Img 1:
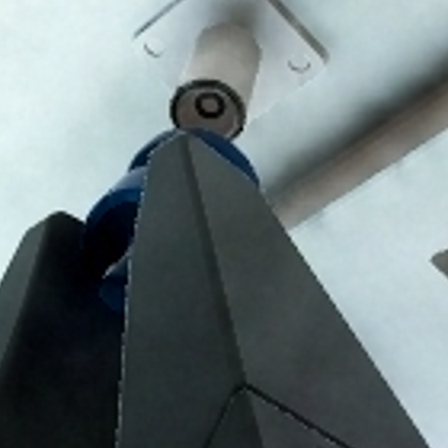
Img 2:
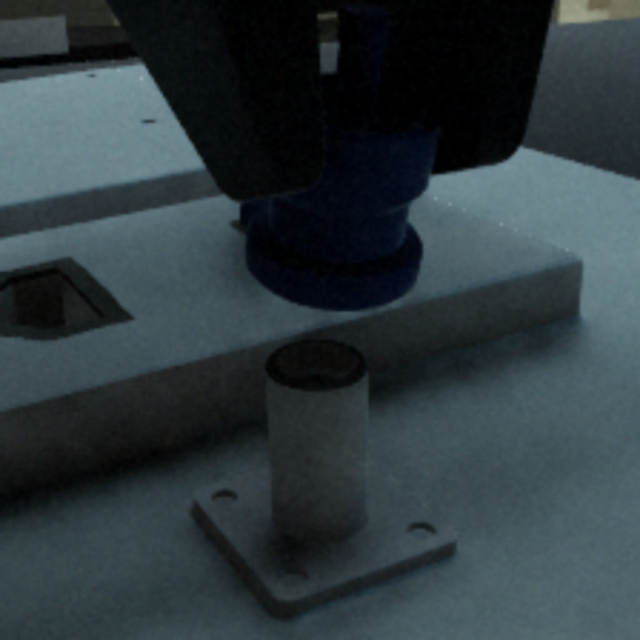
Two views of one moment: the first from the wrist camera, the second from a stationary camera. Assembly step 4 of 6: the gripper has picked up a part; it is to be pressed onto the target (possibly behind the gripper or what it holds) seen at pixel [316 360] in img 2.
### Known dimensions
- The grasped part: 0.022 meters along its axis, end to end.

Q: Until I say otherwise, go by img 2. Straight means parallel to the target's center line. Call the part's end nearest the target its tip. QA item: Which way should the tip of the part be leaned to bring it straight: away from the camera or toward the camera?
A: The tip should be leaned 9° toward the camera.
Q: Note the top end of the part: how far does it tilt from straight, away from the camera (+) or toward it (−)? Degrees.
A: -9°
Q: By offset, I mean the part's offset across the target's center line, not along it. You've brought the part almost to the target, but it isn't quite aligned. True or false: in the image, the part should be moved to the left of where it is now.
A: True
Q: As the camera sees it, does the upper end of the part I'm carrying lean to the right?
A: Yes
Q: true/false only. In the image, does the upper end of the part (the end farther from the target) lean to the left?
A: false
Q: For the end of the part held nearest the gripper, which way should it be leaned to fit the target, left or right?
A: left
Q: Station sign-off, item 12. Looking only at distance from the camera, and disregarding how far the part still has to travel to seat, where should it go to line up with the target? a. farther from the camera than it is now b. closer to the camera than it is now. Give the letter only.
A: b
